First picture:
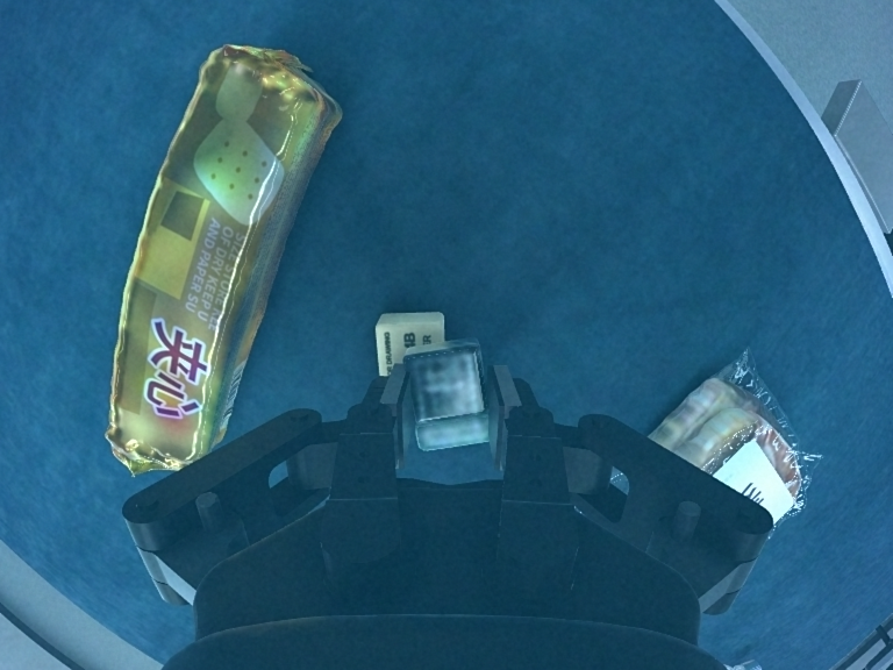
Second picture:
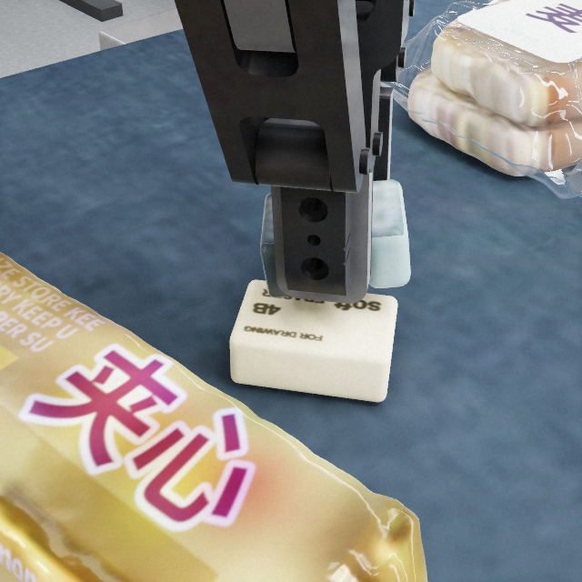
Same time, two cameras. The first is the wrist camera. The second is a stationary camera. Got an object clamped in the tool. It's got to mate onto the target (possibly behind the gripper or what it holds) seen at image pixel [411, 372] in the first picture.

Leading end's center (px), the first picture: (449, 386)
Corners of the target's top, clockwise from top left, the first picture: (375, 325), (443, 323), (445, 416), (383, 417)
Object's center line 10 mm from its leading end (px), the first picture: (449, 395)
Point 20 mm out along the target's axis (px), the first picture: (407, 396)
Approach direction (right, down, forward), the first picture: [0.00, -0.33, 0.94]
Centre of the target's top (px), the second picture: (316, 315)
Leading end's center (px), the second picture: (338, 264)
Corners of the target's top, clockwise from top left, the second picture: (250, 276), (398, 294), (389, 359), (228, 338)
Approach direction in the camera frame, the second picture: [-0.02, 0.78, 0.62]
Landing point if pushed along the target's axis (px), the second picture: (337, 282)
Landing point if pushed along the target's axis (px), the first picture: (449, 379)

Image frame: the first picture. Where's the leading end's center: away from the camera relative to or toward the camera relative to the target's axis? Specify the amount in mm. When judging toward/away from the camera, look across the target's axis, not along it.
2 mm away

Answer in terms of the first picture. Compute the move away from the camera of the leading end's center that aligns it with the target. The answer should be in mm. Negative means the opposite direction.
-2

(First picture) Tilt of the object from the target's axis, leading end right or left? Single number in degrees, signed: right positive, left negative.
1

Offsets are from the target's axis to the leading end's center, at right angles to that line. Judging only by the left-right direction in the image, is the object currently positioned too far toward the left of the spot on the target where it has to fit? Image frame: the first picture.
No

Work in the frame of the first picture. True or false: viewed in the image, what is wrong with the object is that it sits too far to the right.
True

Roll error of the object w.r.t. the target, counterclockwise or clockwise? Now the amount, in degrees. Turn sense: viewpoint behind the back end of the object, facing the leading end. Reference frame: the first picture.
8° counterclockwise

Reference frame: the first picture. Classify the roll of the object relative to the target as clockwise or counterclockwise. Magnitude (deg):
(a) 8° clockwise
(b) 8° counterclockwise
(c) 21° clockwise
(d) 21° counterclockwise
b

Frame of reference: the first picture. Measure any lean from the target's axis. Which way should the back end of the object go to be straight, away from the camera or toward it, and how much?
Away from the camera, 9 degrees.

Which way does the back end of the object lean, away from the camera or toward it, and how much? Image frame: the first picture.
Toward the camera, 9 degrees.
